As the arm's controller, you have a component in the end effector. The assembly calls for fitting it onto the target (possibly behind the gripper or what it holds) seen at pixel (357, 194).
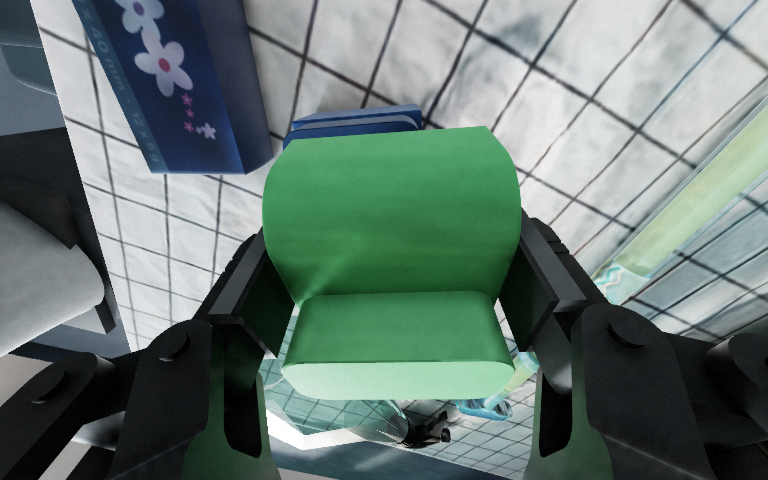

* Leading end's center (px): (391, 212)
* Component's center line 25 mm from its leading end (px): (392, 258)
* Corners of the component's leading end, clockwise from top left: (290, 139), (487, 124), (461, 262), (331, 267)
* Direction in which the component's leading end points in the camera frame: [0.02, -0.67, 0.74]
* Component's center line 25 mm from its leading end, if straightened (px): (389, 248)
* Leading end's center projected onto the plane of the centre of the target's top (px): (393, 194)
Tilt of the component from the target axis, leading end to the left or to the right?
Left
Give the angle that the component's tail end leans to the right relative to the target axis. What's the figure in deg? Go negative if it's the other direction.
4
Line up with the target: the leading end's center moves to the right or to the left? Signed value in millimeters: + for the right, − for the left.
-16
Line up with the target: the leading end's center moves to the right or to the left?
Left
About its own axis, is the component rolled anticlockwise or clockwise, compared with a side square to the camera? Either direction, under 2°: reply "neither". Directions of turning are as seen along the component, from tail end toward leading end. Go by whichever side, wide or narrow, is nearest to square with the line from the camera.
Anticlockwise
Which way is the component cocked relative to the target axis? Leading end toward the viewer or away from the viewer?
Toward
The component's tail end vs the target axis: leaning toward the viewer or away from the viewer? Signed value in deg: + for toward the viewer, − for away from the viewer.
-9
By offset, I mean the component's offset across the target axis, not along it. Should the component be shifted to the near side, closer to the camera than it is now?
No
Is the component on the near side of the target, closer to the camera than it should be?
Yes
